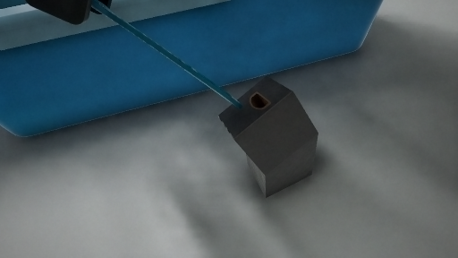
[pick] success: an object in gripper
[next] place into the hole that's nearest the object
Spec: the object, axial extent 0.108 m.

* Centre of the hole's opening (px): (257, 101)
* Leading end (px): (241, 106)
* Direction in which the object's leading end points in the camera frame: [0.81, 0.49, 0.33]
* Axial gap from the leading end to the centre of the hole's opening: 3 mm
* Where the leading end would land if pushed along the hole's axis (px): (243, 110)
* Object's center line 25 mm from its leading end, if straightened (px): (213, 70)
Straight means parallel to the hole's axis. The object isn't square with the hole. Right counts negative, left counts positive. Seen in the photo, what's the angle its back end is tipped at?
19°
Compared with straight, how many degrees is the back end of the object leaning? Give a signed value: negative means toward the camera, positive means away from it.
+8°
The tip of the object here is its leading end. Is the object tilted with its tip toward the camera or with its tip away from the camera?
It's tilted 8° with its tip toward the camera.
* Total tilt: 20°
